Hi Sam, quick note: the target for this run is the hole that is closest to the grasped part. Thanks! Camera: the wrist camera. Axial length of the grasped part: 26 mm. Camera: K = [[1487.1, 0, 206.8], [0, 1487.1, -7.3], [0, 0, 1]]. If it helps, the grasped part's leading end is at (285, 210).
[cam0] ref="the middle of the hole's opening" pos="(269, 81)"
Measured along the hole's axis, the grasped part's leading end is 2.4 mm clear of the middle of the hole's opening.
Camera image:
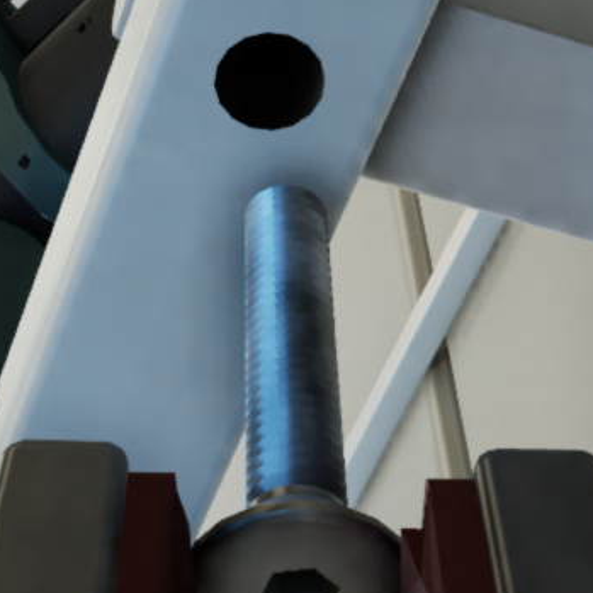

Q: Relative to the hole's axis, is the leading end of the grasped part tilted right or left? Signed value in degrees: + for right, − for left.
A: +1

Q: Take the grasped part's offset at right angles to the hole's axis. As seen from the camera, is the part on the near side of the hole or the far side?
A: far

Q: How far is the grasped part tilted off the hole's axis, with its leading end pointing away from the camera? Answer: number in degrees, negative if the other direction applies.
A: -7
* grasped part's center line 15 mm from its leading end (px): (292, 405)
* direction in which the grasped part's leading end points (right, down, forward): [0.02, -0.53, 0.85]
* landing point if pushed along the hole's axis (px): (284, 189)
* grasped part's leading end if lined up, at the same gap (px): (271, 101)
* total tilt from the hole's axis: 7°
